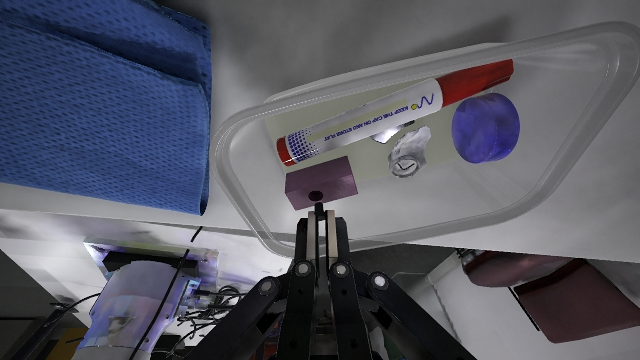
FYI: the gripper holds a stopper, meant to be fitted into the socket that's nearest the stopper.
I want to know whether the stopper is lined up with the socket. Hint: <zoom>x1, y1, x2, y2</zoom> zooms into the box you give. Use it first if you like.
<zoom>260, 170, 360, 270</zoom>
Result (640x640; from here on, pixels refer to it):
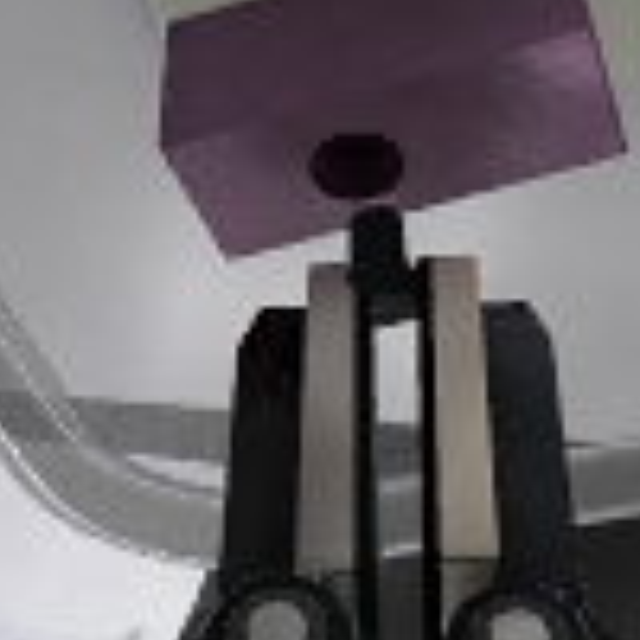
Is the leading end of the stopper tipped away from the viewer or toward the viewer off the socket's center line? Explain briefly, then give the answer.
Leading end at (375, 214)
10 mm back along its center line: (381, 301)
If it were straight, that would be at (381, 286)
The difference has a component of 18.0 px away from the viewer
At about 6.28 px/mm, that's 18.0 / 6.28 = 2.9 mm
Its back end leans asin(2.9 / 10) = 17° that way, so its leading end points toward the viewer
Answer: toward
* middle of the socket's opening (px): (356, 167)
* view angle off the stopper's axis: 64°
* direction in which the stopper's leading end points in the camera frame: [-0.07, -0.84, 0.54]
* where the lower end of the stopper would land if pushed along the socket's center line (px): (370, 165)
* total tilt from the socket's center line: 17°
